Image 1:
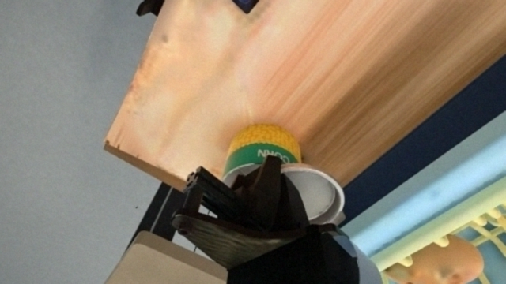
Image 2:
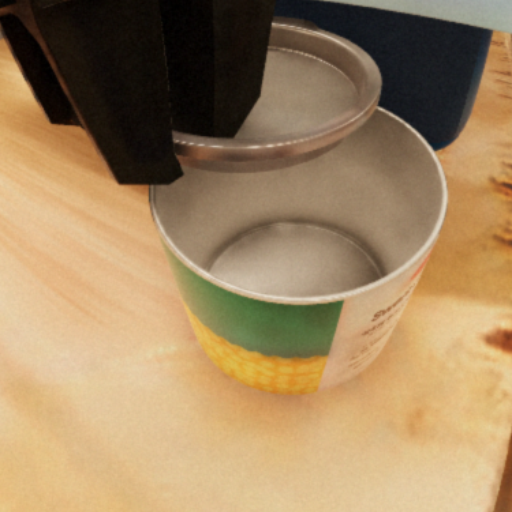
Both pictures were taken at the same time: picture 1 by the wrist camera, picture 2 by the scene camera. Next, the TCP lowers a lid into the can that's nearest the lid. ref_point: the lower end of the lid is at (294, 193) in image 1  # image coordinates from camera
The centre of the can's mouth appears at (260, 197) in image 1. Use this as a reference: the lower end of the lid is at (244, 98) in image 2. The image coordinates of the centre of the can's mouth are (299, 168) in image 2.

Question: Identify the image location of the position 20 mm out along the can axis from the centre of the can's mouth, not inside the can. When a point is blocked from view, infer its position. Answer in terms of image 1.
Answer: (258, 219)
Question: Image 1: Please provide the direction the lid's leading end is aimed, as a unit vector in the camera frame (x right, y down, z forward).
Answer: [0.06, -0.59, 0.81]
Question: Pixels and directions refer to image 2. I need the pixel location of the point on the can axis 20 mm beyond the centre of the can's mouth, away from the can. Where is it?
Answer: (301, 80)
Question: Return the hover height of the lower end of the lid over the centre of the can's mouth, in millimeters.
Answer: 3 mm
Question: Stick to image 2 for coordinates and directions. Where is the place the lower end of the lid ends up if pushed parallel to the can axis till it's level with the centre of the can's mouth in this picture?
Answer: (245, 110)
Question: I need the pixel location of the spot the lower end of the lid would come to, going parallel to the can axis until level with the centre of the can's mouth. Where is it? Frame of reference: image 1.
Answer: (293, 190)
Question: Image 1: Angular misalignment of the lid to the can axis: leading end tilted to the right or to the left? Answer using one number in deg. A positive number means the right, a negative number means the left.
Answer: -2
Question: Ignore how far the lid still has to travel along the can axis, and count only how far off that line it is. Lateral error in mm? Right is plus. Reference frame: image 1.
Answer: 23 mm
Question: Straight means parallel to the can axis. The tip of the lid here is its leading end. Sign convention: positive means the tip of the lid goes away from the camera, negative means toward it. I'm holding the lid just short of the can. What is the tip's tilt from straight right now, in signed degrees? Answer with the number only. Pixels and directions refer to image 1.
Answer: -3
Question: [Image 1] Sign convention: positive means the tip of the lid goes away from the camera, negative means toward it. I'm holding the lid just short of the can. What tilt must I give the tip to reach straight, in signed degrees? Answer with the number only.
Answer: 3
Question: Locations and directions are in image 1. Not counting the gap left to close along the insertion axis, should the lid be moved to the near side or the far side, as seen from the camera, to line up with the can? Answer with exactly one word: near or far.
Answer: far
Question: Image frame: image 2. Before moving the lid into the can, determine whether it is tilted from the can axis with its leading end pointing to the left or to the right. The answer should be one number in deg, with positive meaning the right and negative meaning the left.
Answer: -2
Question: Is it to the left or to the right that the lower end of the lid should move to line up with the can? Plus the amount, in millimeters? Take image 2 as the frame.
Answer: right, 11 mm
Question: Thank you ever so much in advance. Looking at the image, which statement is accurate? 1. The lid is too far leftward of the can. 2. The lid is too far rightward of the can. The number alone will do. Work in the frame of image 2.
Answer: 1
